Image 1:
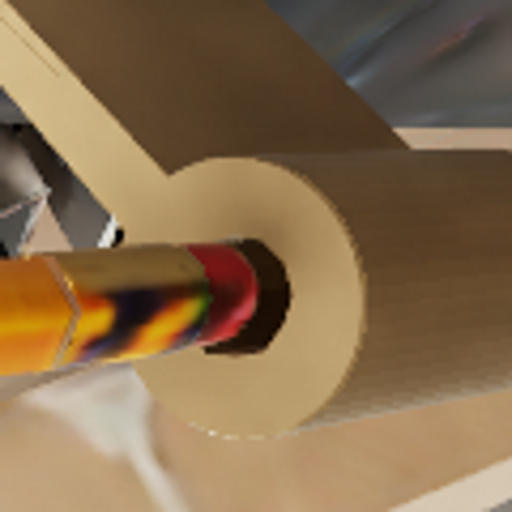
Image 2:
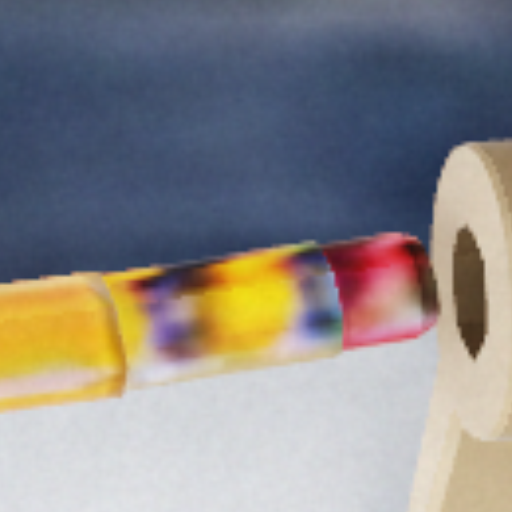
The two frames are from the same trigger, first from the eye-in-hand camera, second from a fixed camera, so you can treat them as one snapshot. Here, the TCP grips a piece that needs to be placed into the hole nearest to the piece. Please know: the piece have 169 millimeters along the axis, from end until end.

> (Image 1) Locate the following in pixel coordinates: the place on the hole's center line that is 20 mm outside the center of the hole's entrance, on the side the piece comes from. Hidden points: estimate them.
(91, 313)
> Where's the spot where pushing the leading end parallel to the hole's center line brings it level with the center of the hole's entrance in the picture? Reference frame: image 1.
(242, 289)
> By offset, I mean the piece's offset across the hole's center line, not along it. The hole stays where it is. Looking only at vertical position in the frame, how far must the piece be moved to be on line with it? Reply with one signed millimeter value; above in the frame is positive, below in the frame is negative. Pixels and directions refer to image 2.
-0.8 mm
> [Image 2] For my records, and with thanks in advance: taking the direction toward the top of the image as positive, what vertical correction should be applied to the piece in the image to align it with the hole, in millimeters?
-0.8 mm
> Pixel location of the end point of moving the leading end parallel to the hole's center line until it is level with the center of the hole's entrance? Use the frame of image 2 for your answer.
(467, 281)
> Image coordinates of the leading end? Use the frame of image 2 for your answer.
(427, 283)
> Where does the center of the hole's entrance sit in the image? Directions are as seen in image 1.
(234, 297)
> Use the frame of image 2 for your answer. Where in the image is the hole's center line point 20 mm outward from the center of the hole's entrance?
(188, 309)
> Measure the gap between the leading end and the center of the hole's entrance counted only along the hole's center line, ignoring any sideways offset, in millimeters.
2.8
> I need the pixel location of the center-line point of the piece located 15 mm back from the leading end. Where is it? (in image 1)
(102, 303)
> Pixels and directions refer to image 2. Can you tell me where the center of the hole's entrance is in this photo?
(469, 292)
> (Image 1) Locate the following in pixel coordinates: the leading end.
(223, 291)
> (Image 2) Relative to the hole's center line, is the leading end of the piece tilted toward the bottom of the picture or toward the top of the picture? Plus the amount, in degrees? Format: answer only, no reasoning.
5° up
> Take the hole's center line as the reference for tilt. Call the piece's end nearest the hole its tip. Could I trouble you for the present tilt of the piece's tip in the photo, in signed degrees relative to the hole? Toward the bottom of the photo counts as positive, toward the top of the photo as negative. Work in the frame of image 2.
-5°
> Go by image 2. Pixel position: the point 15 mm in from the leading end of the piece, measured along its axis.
(218, 313)
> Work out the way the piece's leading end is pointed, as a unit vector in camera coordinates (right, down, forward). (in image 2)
[0.98, -0.14, 0.15]
